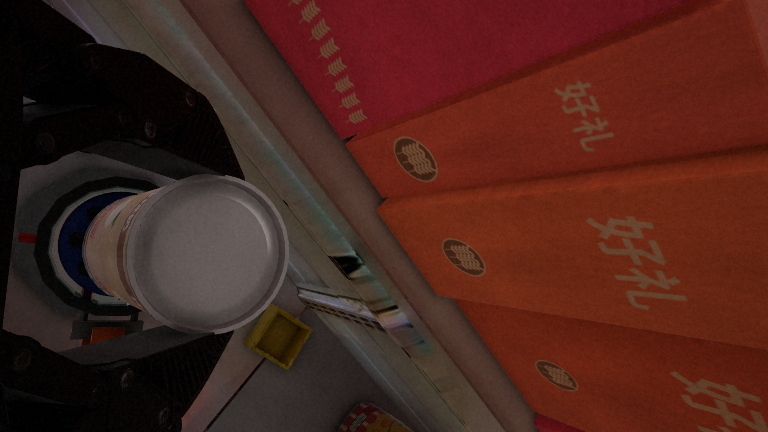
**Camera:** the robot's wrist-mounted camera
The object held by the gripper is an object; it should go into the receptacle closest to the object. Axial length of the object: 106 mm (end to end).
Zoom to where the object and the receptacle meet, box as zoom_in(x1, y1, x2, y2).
zoom_in(0, 92, 340, 432)
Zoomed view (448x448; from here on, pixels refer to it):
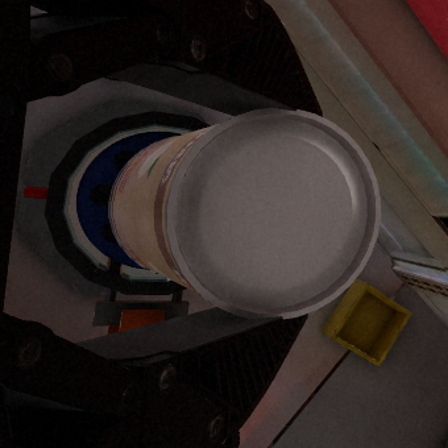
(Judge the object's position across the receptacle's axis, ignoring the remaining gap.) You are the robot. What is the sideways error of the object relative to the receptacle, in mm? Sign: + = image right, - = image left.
+11.9 mm
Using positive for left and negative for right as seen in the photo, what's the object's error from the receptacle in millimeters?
-11.9 mm
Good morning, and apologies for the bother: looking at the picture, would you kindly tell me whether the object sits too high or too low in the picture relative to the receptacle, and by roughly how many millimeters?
Too low, by 1.4 mm
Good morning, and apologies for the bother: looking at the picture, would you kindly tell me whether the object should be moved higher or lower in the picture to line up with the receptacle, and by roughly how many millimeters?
Higher, by 1.4 mm
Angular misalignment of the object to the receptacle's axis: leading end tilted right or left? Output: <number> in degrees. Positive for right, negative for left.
-8
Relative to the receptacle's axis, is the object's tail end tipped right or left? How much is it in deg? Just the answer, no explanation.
Right, 8°
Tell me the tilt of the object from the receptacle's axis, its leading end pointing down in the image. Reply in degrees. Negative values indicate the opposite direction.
0
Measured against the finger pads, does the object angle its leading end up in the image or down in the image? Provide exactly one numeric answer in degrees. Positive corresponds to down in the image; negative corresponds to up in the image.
0
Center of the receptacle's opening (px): [160, 202]
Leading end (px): [194, 206]
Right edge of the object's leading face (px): [267, 205]
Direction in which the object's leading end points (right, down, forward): [-0.66, 0.04, 0.75]
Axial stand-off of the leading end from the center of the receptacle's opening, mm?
Unclear from nearly end-on: about 0 to 21 mm. A look from the side would settle it.
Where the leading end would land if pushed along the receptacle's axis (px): [192, 205]
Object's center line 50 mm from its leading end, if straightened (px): [208, 208]
